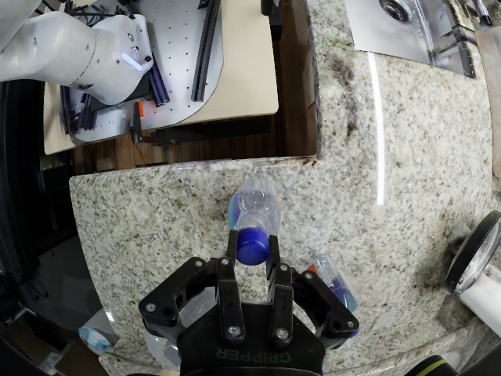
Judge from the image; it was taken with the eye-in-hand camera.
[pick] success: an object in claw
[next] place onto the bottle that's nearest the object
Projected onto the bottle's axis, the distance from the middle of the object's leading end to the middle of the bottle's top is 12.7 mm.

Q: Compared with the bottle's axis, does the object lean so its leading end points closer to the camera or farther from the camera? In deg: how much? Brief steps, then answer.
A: Leading end at [251, 238]
20 mm back along its center line: [251, 252]
If it were straight, that would be at [250, 247]
The difference has a component of 5.4 px farther from the camera
At about 1.06 px/mm, that's 5.4 / 1.06 = 5.1 mm
Its rear end leans asin(5.1 / 20) = 15° that way, so its leading end points closer to the camera
Answer: 15° closer
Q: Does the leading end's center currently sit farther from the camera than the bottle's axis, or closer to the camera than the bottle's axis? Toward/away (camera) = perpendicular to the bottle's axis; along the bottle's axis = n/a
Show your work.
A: Leading end at [251, 238], bottle at [252, 231]
Gap along the axis ≈ 12.7 mm
Pushed straight on, it lands at [252, 233]
Its miss has a component of 2.1 px farther from the camera
Scale that way ≈ 0.95 px/mm
Offset = 2.1 / 0.95 = 2.2 mm
Answer: farther
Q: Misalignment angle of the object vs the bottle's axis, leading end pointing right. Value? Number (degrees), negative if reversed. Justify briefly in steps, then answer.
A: Leading end at [251, 238]
20 mm back along its center line: [251, 252]
If it were straight, that would be at [250, 247]
The difference has a component of 2.0 px right
At about 1.18 px/mm, that's 2.0 / 1.18 = 1.7 mm
Its rear end leans asin(1.7 / 20) = 5° that way, so its leading end points left
Answer: -5
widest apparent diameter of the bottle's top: 26 px
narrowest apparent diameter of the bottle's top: 24 px
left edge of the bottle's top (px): [239, 229]
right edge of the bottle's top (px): [265, 233]
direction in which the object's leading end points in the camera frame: [0.00, -0.42, 0.91]
